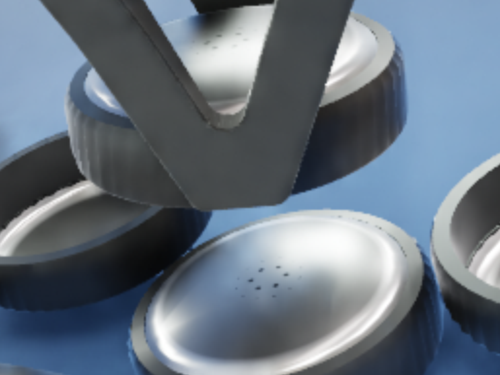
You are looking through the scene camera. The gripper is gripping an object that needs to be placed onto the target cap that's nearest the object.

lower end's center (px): [239, 130]
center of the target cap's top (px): [267, 277]
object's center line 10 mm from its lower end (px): [231, 76]
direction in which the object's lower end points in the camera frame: [0.15, 0.86, 0.48]
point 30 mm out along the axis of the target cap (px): [221, 135]
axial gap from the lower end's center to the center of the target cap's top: 27.7 mm
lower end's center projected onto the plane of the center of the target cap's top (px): [281, 261]
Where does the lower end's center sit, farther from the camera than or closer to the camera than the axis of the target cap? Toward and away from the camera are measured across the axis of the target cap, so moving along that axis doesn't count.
farther
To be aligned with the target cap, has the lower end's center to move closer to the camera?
yes
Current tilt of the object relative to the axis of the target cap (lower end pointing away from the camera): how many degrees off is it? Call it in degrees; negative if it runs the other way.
-2
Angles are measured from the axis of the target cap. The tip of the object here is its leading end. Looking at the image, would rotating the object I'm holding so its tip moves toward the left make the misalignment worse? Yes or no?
Yes
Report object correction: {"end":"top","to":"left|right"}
{"end":"top","to":"left"}
